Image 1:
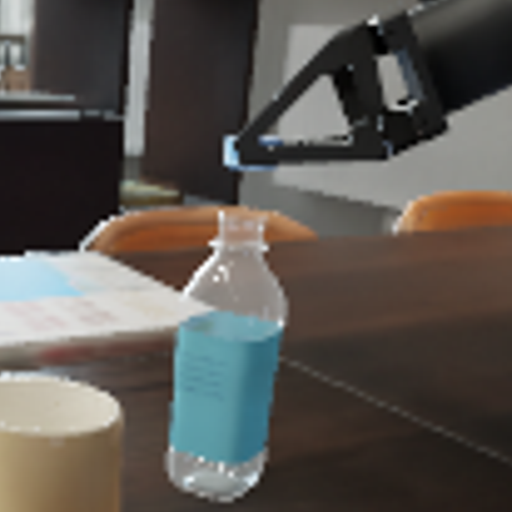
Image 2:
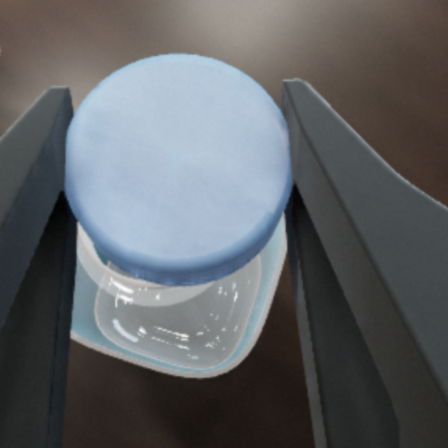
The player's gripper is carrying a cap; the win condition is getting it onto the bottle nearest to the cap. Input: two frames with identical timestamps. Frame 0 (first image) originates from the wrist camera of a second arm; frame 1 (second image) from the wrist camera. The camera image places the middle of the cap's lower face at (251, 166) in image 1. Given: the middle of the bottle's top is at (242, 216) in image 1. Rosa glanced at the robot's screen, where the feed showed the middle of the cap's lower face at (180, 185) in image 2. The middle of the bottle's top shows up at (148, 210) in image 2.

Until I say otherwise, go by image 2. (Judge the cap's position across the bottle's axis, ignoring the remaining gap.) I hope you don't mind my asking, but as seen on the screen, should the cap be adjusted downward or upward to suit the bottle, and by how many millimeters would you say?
Upward, 1 mm
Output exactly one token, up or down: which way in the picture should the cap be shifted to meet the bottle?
up
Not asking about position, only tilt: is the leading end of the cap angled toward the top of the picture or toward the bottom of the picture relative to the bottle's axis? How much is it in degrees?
0°
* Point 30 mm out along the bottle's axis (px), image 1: (248, 162)
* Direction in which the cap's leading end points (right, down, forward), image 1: [-0.04, 0.94, 0.34]
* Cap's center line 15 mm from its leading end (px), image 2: (177, 158)
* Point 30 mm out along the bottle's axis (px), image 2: (133, 170)
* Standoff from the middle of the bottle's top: 27 mm
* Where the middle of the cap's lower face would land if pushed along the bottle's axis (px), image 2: (185, 219)
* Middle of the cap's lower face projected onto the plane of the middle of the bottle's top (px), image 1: (246, 214)
